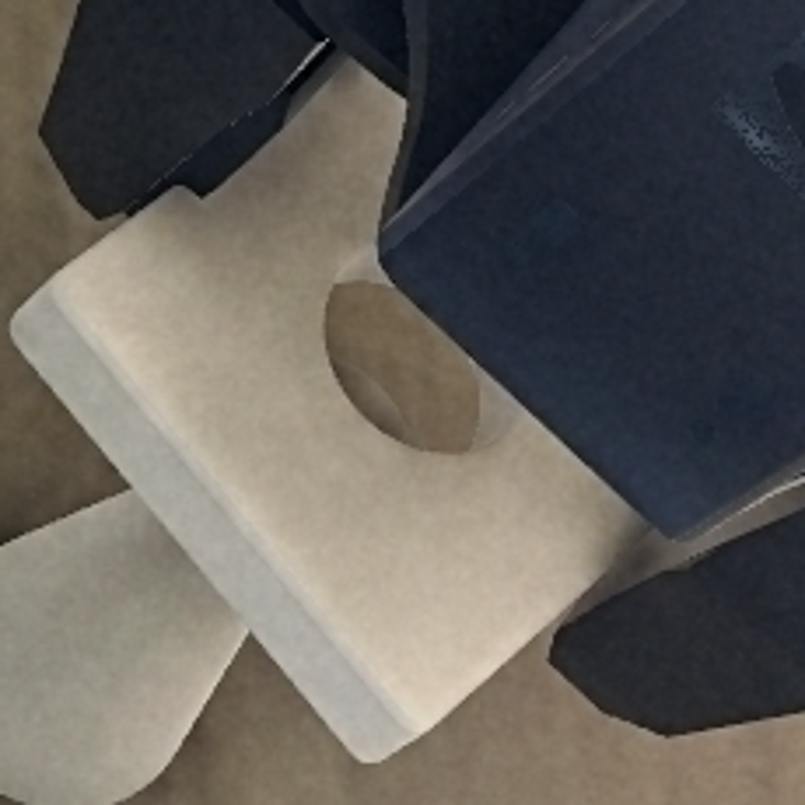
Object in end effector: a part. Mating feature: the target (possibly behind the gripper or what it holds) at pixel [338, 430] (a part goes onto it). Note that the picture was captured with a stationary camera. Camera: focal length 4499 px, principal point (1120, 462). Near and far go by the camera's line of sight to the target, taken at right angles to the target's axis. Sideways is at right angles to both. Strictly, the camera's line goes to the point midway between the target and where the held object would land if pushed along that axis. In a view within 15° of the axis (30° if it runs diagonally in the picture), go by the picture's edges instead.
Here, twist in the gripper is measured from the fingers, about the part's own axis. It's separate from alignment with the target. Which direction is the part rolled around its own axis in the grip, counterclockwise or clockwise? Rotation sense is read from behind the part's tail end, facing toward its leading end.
clockwise
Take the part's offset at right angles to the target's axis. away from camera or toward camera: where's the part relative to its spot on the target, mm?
away from camera, 4 mm
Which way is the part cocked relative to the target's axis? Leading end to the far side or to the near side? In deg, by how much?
near side, 0.7 deg
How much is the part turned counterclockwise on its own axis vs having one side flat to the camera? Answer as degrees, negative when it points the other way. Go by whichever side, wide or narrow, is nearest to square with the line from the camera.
0.5
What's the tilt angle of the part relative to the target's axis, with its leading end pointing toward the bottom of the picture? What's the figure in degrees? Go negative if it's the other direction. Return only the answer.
-1.5
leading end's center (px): (376, 394)
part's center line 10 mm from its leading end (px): (433, 348)
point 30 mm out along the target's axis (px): (506, 284)
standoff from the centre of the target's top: 1 mm
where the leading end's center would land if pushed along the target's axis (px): (372, 398)
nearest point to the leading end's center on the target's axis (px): (342, 426)
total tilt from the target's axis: 1.6 deg
